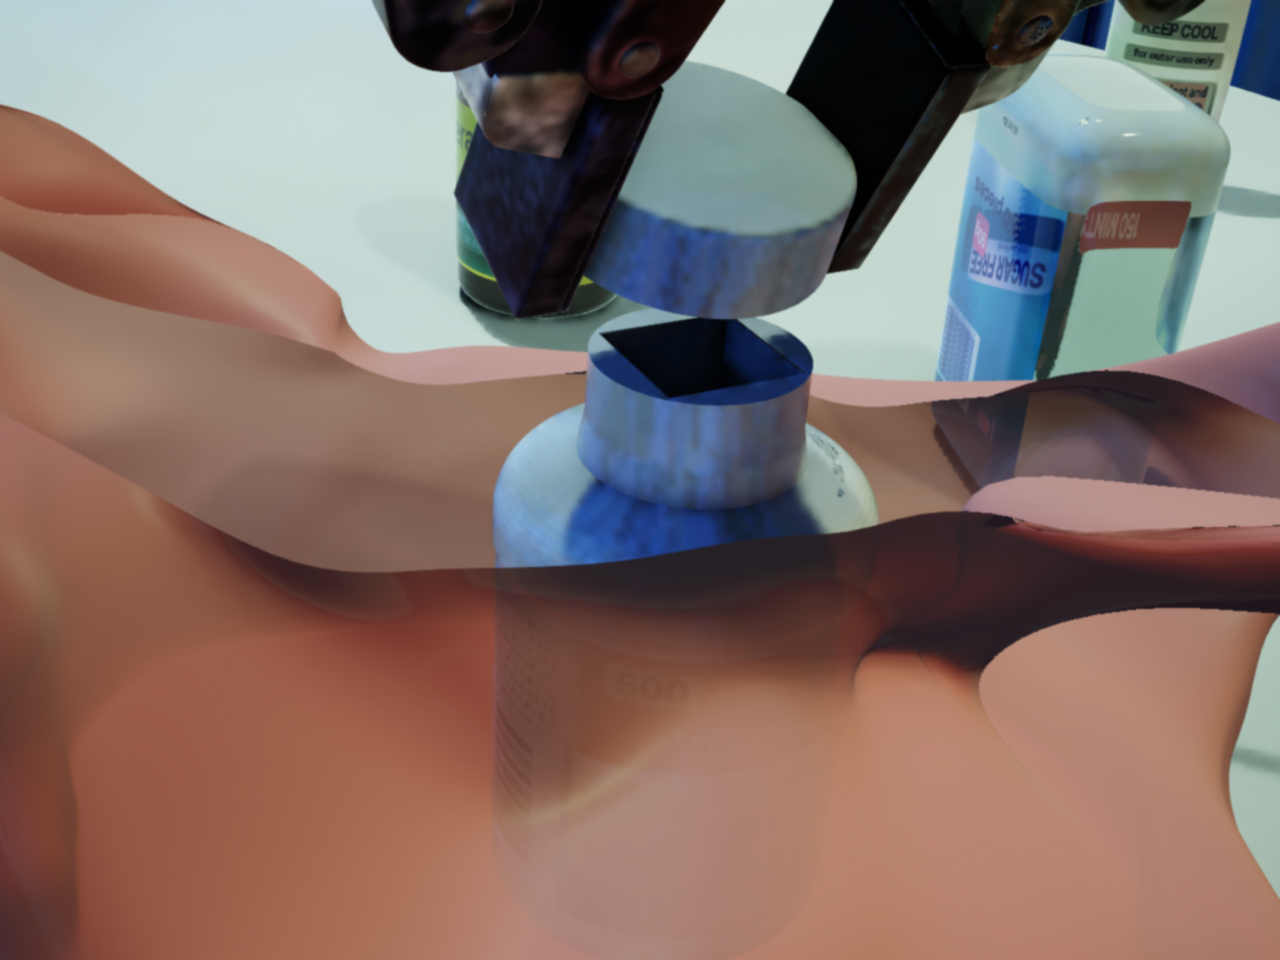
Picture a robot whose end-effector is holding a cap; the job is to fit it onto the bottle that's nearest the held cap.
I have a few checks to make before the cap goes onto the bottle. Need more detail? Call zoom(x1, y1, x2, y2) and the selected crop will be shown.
zoom(440, 0, 1040, 600)
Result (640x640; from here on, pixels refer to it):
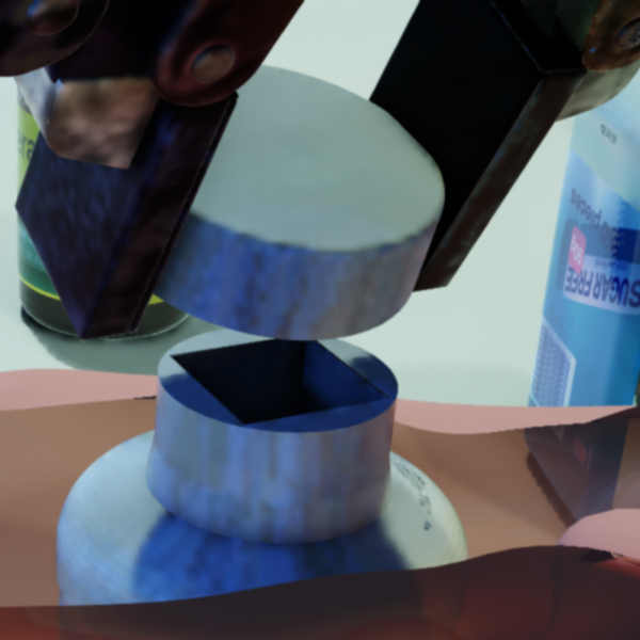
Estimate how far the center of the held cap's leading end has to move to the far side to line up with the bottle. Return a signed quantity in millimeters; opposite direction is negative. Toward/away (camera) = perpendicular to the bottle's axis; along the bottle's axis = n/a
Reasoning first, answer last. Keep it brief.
Lower end at (257, 236), bottle at (277, 376)
Gap along the axis ≈ 20.7 mm
Pushed straight on, it lands at (245, 391)
Its miss has a component of 17.8 px to the near side
Scale that way ≈ 3.44 px/mm
Offset = 17.8 / 3.44 = 5.2 mm
Answer: 5.2
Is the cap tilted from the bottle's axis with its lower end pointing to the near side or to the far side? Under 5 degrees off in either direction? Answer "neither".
Far side
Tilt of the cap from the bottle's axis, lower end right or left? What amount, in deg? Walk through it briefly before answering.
Lower end at (257, 236)
10 mm back along its center line: (277, 164)
If it were straight, that would be at (263, 154)
The difference has a component of 14.8 px right
At about 8.62 px/mm, that's 14.8 / 8.62 = 1.7 mm
Its rear end leans asin(1.7 / 10) = 10° that way, so its lower end points left
Answer: 10 degrees left
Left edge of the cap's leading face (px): (95, 199)
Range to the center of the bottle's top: 21.2 cm
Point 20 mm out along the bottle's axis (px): (290, 228)
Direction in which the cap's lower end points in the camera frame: [-0.22, 0.71, 0.67]
